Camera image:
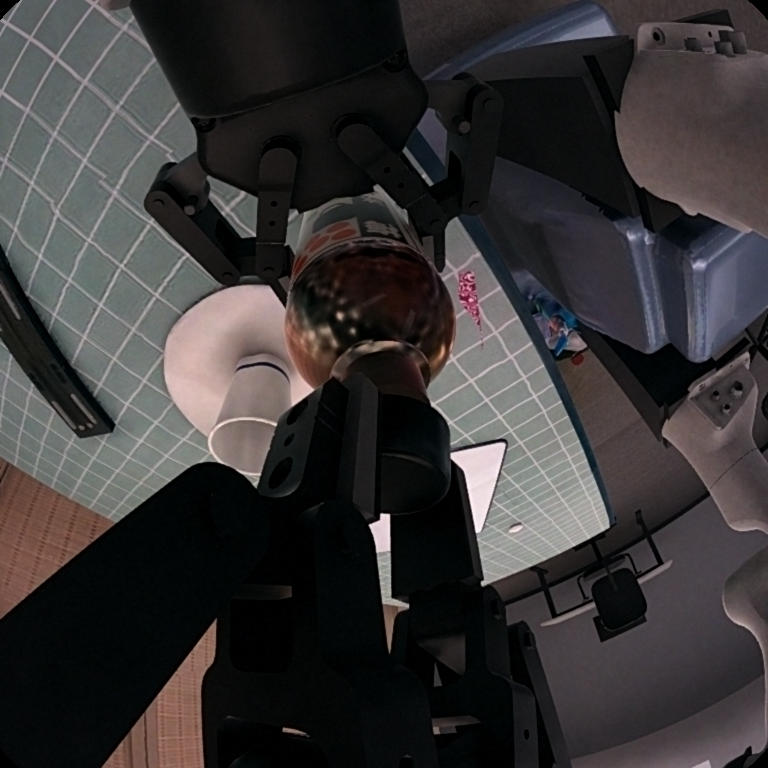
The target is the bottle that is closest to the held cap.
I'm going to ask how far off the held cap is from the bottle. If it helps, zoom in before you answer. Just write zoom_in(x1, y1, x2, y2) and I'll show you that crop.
zoom_in(300, 360, 460, 520)
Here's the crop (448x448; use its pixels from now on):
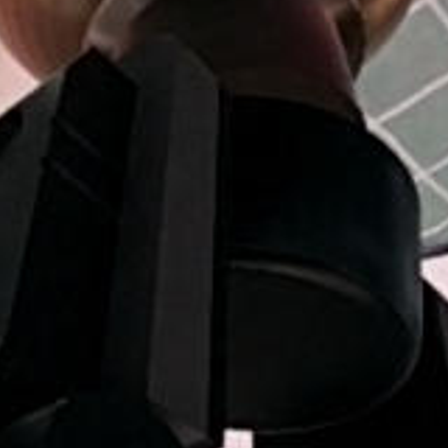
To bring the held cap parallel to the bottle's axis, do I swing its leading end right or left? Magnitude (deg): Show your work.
Leading end at (258, 211)
10 mm back along its center line: (249, 296)
If it were straight, that would be at (276, 296)
The difference has a component of 26.1 px left
At about 11.31 px/mm, that's 26.1 / 11.31 = 2.3 mm
Its back end leans asin(2.3 / 10) = 13° that way, so its leading end points right
Answer: left, 13 degrees
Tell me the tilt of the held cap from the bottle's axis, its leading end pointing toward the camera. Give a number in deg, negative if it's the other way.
-3
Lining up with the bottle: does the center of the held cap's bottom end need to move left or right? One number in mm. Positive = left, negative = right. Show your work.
Leading end at (258, 211), bottle at (245, 161)
Gap along the axis ≈ 6.3 mm
Pushed straight on, it lands at (249, 162)
Its miss has a component of 3.4 px right
Scale that way ≈ 10.13 px/mm
Offset = 3.4 / 10.13 = 0.3 mm
Answer: +0.3
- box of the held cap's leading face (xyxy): [100, 93, 420, 303]
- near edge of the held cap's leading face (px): (237, 93)
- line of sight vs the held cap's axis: 50 degrees
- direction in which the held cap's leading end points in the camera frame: [0.10, -0.67, 0.74]
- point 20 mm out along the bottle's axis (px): (279, 331)
